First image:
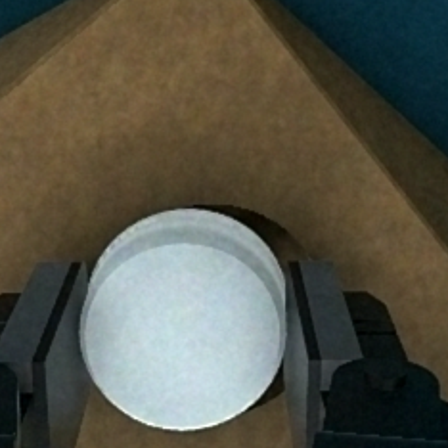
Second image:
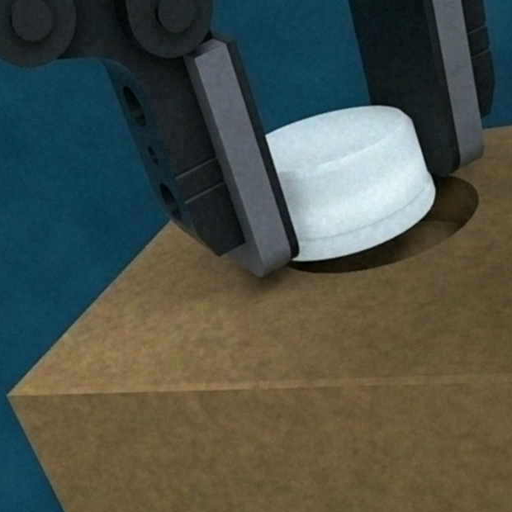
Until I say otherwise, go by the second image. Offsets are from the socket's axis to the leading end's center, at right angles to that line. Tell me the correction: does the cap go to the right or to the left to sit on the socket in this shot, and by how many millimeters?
To the right, 4 millimeters

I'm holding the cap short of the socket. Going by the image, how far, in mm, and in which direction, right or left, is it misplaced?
4 mm, left
